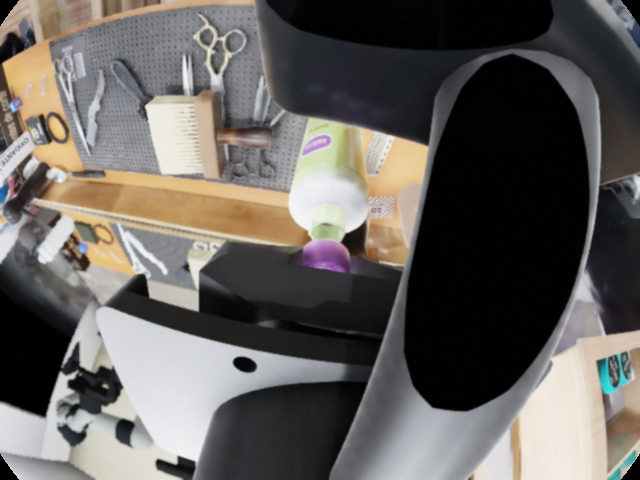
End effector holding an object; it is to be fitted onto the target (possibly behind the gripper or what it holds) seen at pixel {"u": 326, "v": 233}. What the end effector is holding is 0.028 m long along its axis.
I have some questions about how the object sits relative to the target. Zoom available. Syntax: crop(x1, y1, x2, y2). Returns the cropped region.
crop(270, 200, 370, 300)
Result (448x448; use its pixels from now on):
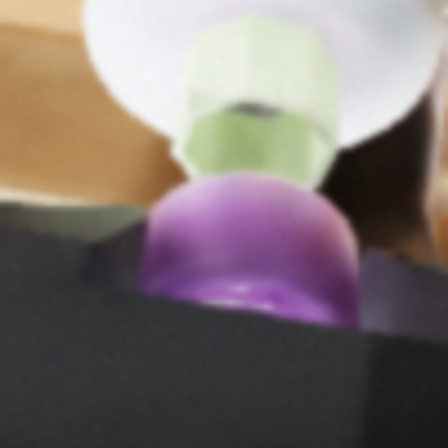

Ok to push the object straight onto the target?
Not yet. Tilt the object's tail end 7 degrees farther from the camera, pivoting on its leading end. Then push it straight on.
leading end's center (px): (246, 250)
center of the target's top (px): (254, 151)
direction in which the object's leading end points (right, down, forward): [0.06, -0.68, 0.73]
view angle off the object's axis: 46 degrees
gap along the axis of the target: 15.9 mm
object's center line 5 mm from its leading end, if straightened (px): (244, 283)
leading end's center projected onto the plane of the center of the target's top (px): (253, 153)
